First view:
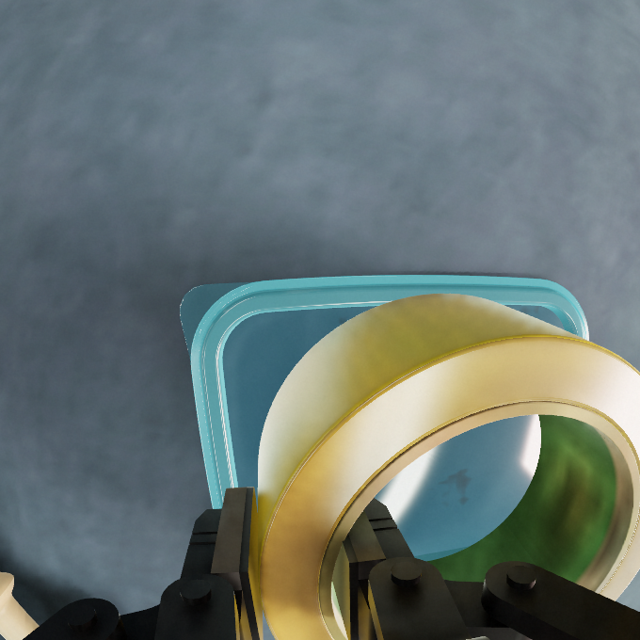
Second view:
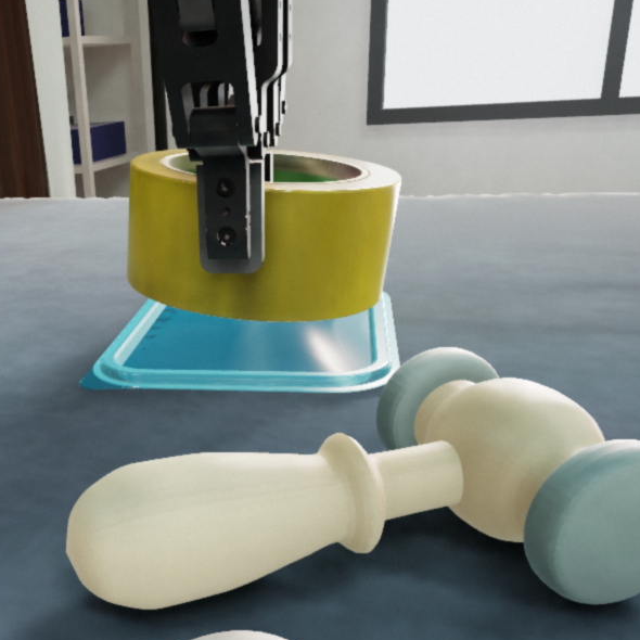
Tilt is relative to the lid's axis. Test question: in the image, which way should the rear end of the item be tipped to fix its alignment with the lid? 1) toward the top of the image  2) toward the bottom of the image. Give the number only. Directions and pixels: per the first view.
1
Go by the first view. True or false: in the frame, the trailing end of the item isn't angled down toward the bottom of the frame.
False
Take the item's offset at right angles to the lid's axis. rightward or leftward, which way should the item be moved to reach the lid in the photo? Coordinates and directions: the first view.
rightward
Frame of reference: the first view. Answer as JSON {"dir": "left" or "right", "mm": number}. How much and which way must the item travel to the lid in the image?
{"dir": "right", "mm": 1.3}
